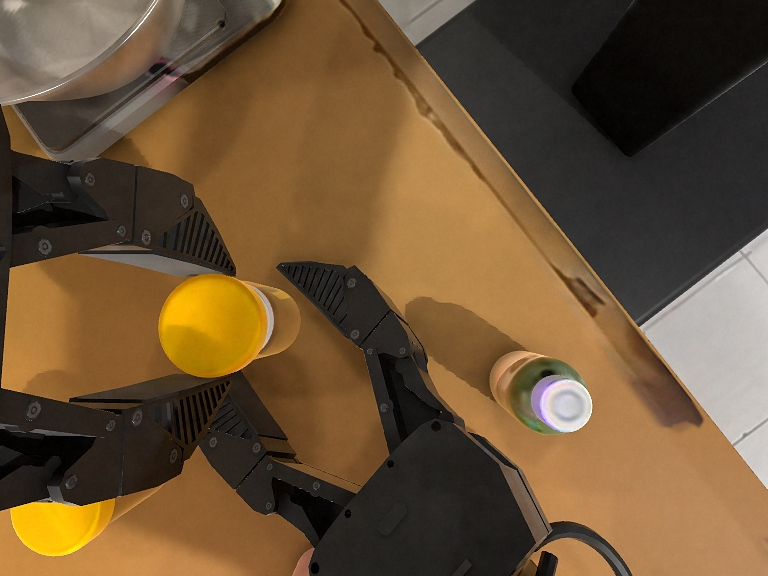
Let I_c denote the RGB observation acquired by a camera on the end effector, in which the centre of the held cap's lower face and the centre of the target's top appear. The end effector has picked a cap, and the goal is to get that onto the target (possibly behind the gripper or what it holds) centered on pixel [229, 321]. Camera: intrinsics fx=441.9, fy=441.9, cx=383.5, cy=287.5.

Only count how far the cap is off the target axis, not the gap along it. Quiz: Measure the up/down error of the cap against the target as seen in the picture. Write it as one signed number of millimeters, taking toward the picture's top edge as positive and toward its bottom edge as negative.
-2 mm
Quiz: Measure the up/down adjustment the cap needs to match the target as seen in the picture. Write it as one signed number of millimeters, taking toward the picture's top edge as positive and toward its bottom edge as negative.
+2 mm
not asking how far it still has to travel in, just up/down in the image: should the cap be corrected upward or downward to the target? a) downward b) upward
b
